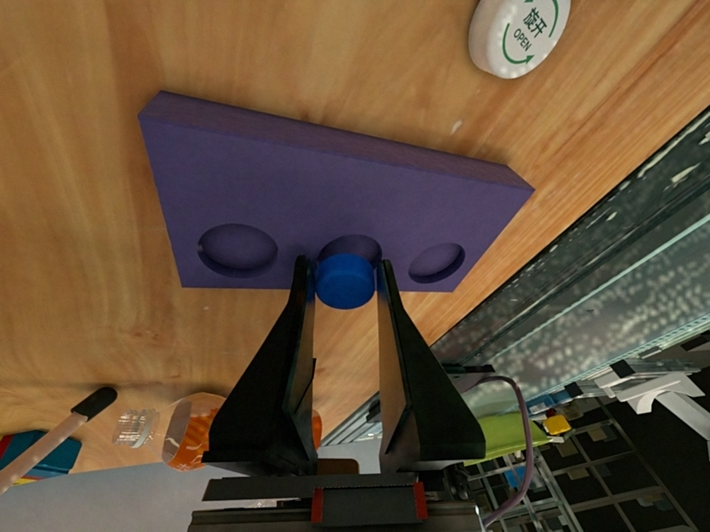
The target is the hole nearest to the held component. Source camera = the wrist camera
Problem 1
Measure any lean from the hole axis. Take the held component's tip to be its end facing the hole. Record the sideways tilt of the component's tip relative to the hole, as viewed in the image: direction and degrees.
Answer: Right, 9°
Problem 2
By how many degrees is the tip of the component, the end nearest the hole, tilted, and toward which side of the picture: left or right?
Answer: 9° to the right
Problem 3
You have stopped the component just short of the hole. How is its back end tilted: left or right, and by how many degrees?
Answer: Left, 9°
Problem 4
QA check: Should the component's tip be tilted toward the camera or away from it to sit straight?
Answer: The tip should be tilted 5° toward the camera.
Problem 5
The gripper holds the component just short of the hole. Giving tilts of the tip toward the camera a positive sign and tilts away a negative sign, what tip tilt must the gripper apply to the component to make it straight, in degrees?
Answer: +5°
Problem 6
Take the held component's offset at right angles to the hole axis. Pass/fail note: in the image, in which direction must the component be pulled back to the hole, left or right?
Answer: Right
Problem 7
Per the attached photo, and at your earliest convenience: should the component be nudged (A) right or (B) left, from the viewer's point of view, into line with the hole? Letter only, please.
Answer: A
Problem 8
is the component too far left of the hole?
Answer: yes
